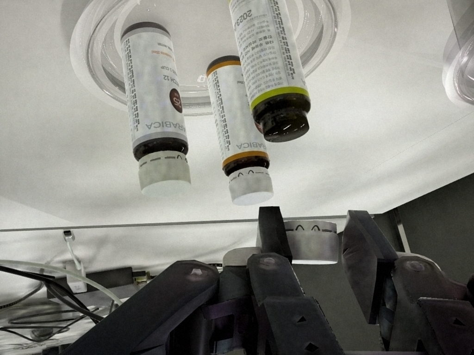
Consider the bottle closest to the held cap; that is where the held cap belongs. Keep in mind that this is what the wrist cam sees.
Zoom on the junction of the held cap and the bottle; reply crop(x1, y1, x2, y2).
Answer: crop(170, 20, 410, 260)
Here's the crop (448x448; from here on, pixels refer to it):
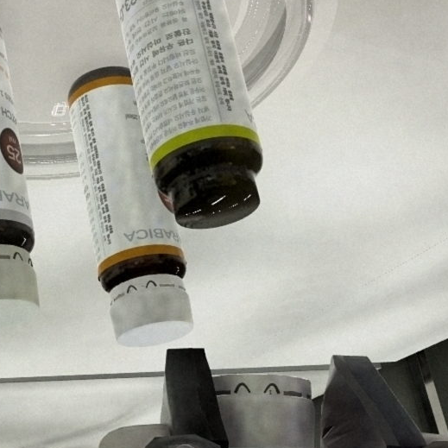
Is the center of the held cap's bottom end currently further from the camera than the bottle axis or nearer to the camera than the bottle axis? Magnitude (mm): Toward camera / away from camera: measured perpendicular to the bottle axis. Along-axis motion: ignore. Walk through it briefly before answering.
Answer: Leading end at (255, 381), bottle at (217, 210)
Gap along the axis ≈ 38.7 mm
Pushed straight on, it lands at (213, 199)
Its miss has a component of 11.6 px nearer to the camera
Scale that way ≈ 1.91 px/mm
Offset = 11.6 / 1.91 = 6.1 mm
So: nearer, 6.1 mm
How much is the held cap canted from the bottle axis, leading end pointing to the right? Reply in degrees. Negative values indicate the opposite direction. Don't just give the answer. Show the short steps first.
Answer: Leading end at (255, 381)
10 mm back along its center line: (255, 434)
If it were straight, that would be at (267, 432)
The difference has a component of 11.8 px to the left
At about 5.35 px/mm, that's 11.8 / 5.35 = 2.2 mm
Its rear end leans asin(2.2 / 10) = 13° that way, so its leading end points to the right
So: 13
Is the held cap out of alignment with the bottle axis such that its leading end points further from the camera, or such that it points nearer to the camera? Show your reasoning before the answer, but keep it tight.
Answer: Leading end at (255, 381)
10 mm back along its center line: (255, 434)
If it were straight, that would be at (267, 432)
The difference has a component of 0.6 px further from the camera
At about 0.83 px/mm, that's 0.6 / 0.83 = 0.7 mm
Its rear end leans asin(0.7 / 10) = 4° that way, so its leading end points nearer to the camera
So: nearer
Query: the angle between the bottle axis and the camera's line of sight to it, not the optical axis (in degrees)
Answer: 67°
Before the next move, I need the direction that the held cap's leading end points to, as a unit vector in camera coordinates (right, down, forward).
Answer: [0.03, -0.97, 0.22]
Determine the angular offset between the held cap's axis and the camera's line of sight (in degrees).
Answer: 82°
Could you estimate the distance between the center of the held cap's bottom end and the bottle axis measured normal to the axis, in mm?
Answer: 6.1 mm
